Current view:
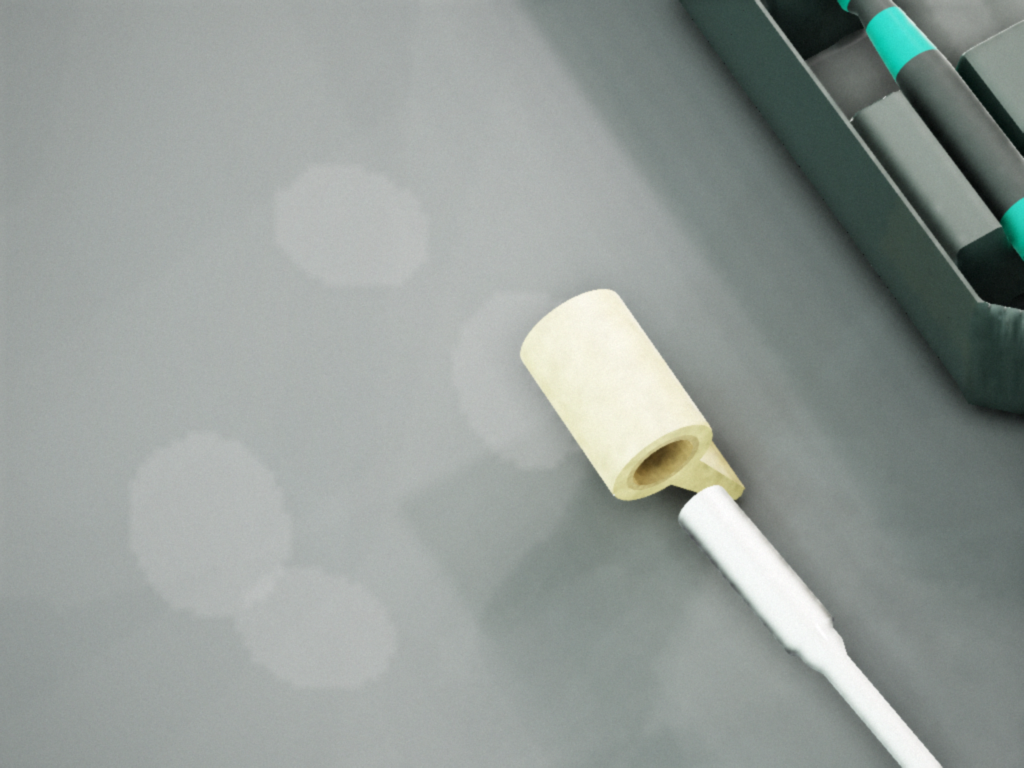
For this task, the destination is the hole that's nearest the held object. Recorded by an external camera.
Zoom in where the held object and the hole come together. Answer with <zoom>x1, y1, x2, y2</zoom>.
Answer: <zoom>580, 370, 840, 630</zoom>
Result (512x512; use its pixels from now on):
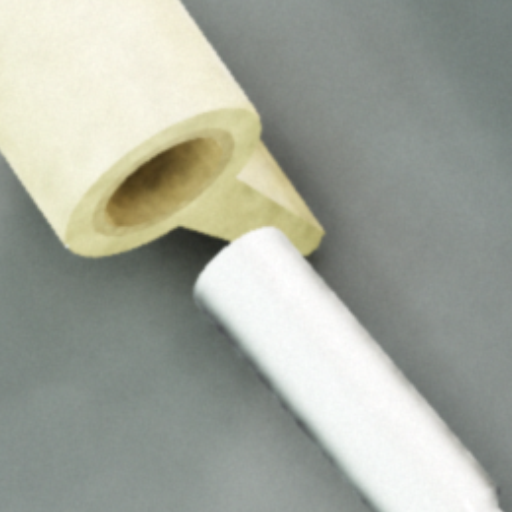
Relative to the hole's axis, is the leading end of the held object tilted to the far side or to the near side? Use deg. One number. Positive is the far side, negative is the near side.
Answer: 2.4
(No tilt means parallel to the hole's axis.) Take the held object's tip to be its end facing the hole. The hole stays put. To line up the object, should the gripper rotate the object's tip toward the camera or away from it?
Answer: Rotate the tip 2.4° toward the camera.
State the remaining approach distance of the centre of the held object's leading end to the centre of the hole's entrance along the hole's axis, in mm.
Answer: 9.8 mm
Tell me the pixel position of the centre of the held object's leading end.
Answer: [237, 266]
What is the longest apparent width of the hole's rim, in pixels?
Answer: 138 px
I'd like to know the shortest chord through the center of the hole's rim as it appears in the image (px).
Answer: 54 px
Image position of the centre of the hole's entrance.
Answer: [163, 182]
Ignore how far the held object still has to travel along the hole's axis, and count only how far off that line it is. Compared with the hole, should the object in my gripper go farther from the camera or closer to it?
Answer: It should go closer to the camera.
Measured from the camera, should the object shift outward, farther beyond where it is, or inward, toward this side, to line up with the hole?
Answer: Inward
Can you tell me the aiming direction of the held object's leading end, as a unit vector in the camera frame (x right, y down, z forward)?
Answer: [-0.57, -0.68, 0.46]
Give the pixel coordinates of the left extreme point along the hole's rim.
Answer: [105, 222]
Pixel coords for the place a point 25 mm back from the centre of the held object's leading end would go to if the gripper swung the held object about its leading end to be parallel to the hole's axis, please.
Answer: [387, 484]
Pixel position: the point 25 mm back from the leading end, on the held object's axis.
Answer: [405, 465]
